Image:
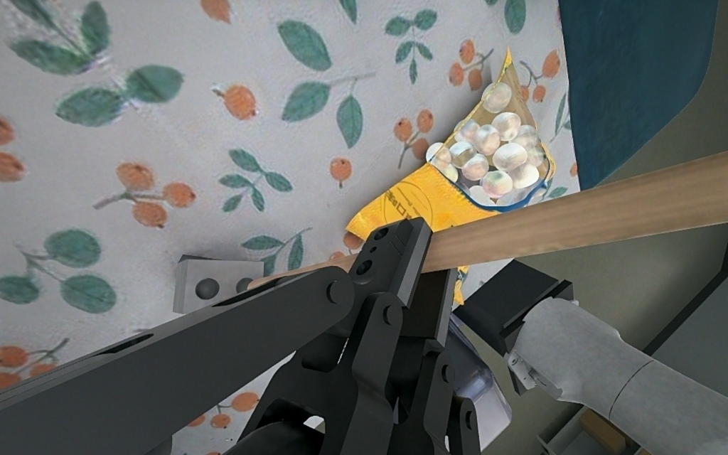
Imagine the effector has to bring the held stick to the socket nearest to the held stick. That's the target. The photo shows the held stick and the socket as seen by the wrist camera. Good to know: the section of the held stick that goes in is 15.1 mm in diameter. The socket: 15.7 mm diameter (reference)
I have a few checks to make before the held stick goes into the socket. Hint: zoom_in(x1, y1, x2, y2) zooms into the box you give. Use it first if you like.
zoom_in(200, 240, 300, 340)
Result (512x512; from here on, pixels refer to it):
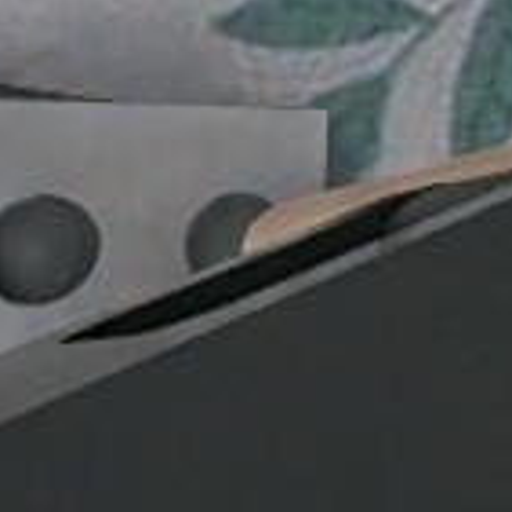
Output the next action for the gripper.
Tilt the held stick's tail end 4° toward the bottom of the picture, pivoting on its leading end. Shift the held stick 2 mm toward the top of the picture and 2 mm toward the viewer. Then guide it straight in.
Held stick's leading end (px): [289, 252]
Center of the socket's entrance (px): [237, 241]
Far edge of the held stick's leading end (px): [337, 250]
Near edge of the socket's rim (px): [184, 244]
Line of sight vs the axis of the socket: 21°
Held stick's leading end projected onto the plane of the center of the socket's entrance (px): [249, 254]
